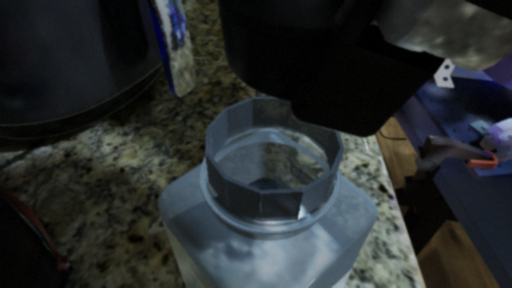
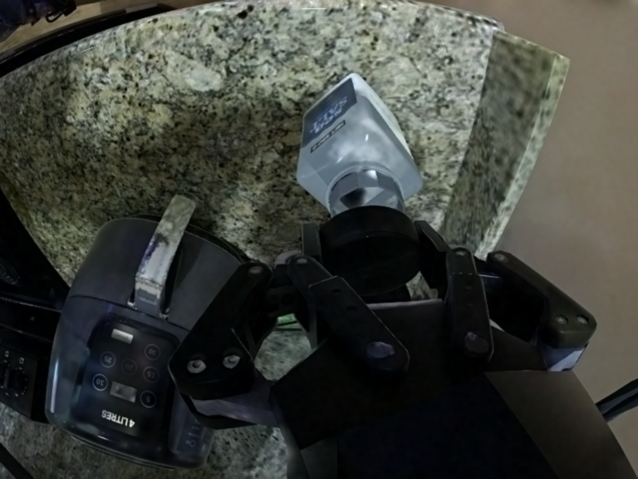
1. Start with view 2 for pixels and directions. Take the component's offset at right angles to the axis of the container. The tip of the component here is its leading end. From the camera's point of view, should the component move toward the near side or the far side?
Toward the far side.
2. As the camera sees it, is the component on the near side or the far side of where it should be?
the near side
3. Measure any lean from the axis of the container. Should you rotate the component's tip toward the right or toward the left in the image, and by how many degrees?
Toward the right, 2°
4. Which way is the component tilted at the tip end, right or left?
Left
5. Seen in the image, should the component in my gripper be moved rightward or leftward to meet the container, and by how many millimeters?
Rightward, 3 mm
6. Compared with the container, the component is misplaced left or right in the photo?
Left
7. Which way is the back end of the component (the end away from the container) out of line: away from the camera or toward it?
Away from the camera
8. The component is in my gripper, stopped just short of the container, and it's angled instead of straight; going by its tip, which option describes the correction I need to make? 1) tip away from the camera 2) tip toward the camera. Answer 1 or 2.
1
